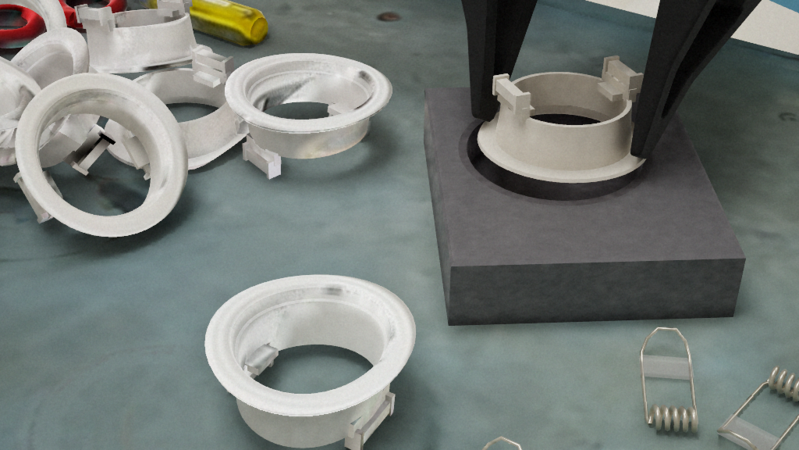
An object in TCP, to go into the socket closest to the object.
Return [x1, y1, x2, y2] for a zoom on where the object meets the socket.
[399, 0, 799, 400]
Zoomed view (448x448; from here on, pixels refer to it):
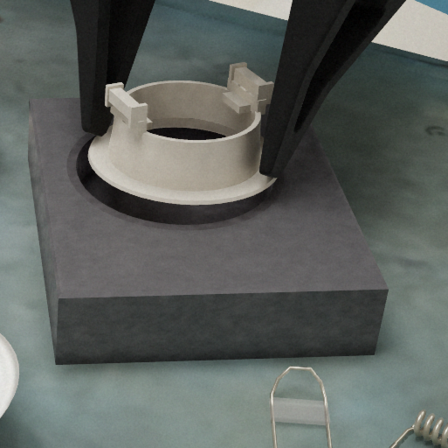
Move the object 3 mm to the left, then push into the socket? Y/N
No. Tilt the object's upper end 5° nearer to the camera, pivoting on its leading end. Then make that move, and slide it straight in.
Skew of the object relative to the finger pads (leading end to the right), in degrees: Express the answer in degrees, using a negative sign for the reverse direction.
0
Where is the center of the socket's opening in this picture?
[174, 168]
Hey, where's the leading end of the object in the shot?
[183, 160]
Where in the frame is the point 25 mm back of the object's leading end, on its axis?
[189, 89]
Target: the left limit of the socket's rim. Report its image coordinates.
[76, 159]
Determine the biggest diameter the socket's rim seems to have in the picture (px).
199 px
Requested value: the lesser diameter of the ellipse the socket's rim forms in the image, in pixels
105 px
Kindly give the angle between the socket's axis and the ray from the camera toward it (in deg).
58°
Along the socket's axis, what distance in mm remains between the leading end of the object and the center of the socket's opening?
3 mm
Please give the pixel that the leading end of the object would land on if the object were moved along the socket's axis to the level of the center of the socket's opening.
[182, 168]
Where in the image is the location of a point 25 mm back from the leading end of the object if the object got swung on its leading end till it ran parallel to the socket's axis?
[190, 92]
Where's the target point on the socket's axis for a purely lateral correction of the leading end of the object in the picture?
[175, 161]
